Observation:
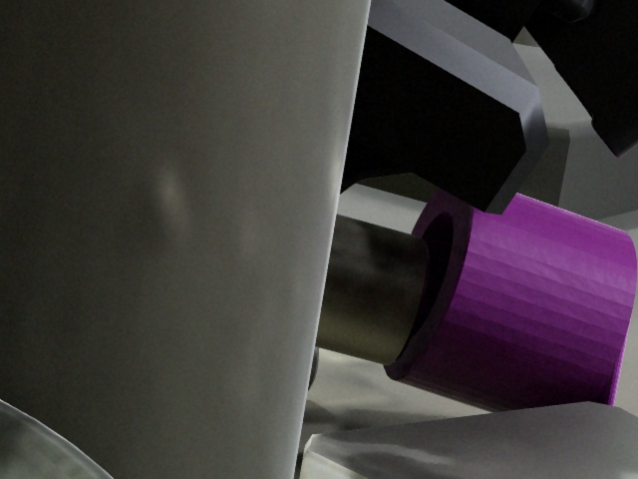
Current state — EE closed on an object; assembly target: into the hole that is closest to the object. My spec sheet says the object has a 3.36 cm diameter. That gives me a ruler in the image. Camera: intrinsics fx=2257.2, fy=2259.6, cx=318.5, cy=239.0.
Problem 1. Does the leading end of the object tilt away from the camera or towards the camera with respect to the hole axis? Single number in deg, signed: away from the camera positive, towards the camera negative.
-1
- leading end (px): (407, 302)
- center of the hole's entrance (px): (424, 275)
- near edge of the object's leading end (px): (423, 308)
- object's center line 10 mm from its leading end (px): (370, 292)
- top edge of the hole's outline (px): (446, 211)
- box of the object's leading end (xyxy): [384, 238, 431, 366]
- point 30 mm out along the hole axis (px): (315, 238)
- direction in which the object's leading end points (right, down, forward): [0.94, 0.26, 0.21]
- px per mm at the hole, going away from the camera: 1.1
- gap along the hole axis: 2.2 mm
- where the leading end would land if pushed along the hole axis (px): (415, 304)
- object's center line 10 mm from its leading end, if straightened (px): (371, 289)
